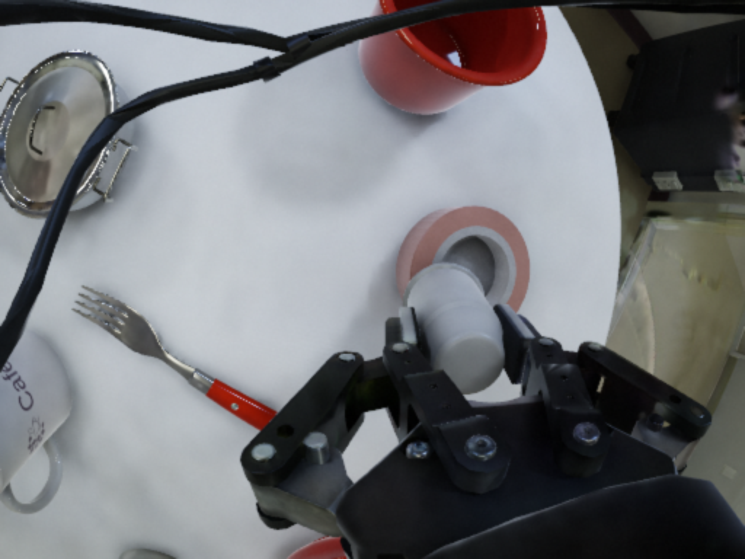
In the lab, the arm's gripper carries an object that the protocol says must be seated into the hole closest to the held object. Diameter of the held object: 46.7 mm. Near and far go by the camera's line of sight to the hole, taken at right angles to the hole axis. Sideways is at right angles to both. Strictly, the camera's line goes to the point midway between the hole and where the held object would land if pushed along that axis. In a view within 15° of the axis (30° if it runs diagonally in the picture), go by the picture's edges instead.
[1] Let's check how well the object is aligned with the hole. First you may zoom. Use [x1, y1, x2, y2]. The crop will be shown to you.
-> [310, 110, 650, 450]
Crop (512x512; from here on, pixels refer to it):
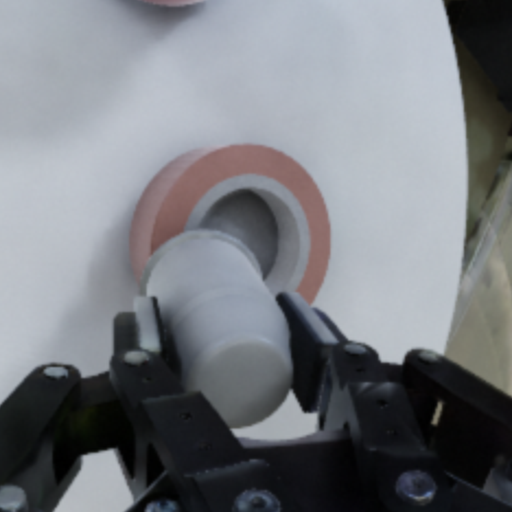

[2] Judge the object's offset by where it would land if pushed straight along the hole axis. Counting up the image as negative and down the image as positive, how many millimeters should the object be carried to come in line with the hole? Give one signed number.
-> -21.1 mm

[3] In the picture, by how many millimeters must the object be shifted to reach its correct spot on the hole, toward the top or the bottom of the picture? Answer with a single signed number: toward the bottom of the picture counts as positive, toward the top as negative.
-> -21.1 mm

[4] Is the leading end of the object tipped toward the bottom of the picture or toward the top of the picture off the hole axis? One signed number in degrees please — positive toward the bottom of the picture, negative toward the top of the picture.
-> -12

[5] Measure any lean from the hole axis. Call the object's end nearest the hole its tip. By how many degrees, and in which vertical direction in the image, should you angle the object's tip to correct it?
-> 12° down

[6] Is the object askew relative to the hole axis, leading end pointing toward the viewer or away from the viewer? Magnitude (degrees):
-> away, 11°

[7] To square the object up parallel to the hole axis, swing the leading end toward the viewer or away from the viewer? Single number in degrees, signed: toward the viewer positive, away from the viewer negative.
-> 11

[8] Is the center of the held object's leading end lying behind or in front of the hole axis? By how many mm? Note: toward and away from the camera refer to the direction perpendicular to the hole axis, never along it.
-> in front, 18.3 mm

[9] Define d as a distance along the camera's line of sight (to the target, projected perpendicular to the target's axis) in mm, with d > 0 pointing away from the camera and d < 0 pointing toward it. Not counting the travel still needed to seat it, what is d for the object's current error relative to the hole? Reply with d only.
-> -18.3

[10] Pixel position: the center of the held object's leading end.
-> [200, 289]

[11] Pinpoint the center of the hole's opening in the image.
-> [249, 249]

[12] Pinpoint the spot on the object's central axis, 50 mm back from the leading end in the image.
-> [226, 349]

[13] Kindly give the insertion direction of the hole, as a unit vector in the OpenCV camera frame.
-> [-0.22, -0.16, 0.96]

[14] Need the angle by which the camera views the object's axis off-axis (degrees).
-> 22°

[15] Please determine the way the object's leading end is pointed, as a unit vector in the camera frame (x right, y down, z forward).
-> [0.03, -0.29, 0.96]

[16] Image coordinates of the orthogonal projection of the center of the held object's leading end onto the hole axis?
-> [260, 253]

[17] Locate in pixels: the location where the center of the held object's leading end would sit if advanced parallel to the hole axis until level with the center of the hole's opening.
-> [191, 284]
